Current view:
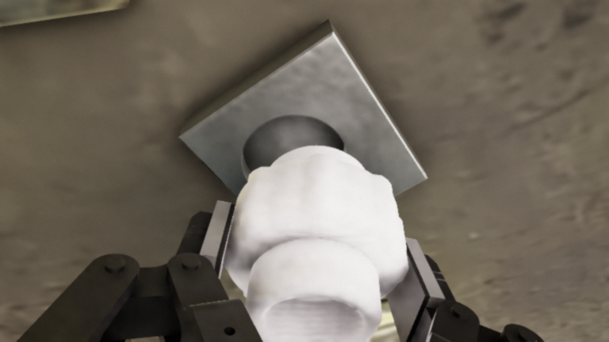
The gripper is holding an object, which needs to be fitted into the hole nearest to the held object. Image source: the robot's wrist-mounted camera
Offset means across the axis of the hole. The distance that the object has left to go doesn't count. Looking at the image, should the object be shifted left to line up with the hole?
Yes

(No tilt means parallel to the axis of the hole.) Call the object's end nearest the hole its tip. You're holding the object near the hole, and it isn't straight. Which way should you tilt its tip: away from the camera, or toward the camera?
away

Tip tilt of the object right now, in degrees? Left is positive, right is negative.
-6°

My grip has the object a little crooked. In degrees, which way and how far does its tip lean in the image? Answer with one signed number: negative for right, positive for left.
-6°

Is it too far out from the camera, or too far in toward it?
Too far out from the camera, 5.5 mm.

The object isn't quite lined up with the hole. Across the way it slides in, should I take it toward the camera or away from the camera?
toward
